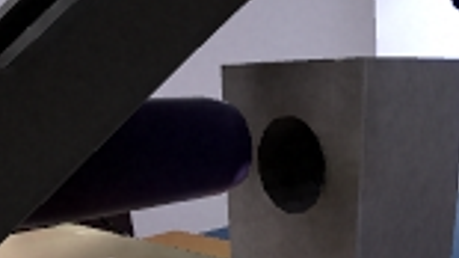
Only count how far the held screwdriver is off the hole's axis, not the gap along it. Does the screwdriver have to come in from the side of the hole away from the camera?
No

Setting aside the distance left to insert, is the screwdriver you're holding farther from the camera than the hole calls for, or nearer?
Nearer

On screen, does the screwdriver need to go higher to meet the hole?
No

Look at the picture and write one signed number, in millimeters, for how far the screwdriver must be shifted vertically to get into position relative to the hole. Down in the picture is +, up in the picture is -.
+4.3 mm

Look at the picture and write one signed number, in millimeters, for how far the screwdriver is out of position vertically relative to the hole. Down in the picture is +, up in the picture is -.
-4.3 mm
